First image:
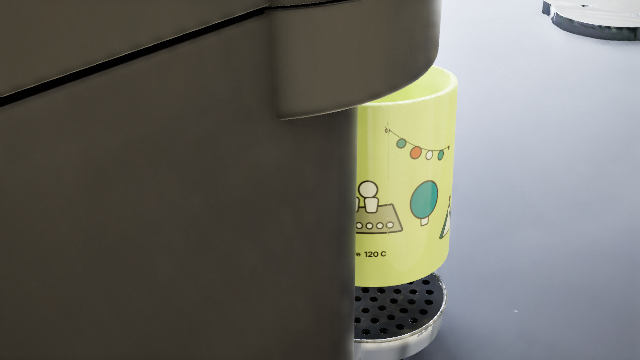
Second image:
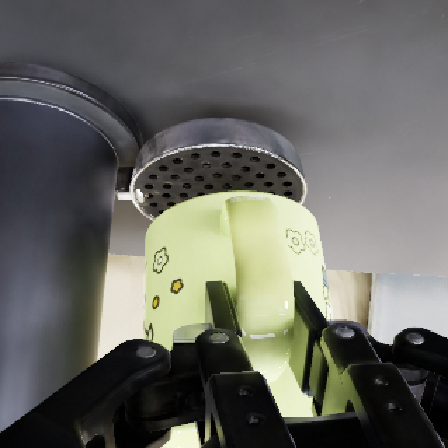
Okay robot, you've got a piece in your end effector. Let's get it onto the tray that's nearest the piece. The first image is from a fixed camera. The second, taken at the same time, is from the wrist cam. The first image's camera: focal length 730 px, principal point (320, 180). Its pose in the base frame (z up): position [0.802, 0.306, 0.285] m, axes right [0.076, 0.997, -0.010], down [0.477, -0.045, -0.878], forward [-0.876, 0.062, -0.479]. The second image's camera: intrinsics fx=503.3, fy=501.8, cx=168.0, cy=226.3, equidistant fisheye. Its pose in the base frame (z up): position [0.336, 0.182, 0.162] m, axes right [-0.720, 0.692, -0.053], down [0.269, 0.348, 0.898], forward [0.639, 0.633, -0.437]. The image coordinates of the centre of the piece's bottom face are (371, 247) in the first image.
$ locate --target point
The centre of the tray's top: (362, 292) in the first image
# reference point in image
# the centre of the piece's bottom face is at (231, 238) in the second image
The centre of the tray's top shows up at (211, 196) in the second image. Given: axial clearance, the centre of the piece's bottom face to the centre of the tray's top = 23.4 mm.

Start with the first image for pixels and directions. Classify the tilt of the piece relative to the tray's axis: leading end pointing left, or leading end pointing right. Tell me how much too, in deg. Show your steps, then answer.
Leading end at (371, 247)
50 mm back along its center line: (371, 163)
If it were straight, that would be at (374, 167)
The difference has a component of 3.0 px left
At about 1.93 px/mm, that's 3.0 / 1.93 = 1.6 mm
Its rear end leans asin(1.6 / 50) = 2° that way, so its leading end points right
=> Right, 2°
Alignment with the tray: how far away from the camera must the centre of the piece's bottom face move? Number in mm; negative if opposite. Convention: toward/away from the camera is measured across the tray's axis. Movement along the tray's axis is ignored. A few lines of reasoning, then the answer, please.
The first image: leading end at (371, 247), tray at (362, 292)
The second image: leading end at (231, 238), tray at (211, 196)
Let g be the gap along the axis, d the offset away from the first image's camera, and s the offset to the right in the first image
s ≈ 4.5 mm
In the first image it looks 24.3 mm out along the axis: 0.8 g + 0.61 d = 24.3
In the second image it looks 19.9 mm out along the axis: 0.87 g - 0.26 d + 0.42 s = 19.9
Solving: g = 23.4 mm, d = 9.1 mm
=> -9.1
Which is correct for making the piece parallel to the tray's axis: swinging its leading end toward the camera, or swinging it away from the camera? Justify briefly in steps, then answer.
If it were straight, the piece would be seen about 56° from end-on
It's seen about 61° from end-on
Its rear end leans 61 - 56 = 5° away from the camera, so its leading end points toward the camera
=> Away
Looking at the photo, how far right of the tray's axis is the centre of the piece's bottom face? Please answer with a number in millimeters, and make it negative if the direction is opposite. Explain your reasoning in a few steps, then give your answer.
Leading end at (371, 247), tray at (362, 292)
Gap along the axis ≈ 23.4 mm
Pushed straight on, it lands at (370, 282)
Its miss has a component of 8.1 px right
Scale that way ≈ 1.79 px/mm
Offset = 8.1 / 1.79 = 4.5 mm
=> +4.5
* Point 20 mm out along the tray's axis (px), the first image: (362, 262)
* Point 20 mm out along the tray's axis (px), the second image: (210, 232)
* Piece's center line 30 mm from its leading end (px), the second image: (235, 295)
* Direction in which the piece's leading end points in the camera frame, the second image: [0.00, -0.86, 0.51]
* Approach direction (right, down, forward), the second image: [0.05, -0.90, 0.44]
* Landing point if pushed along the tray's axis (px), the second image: (231, 196)
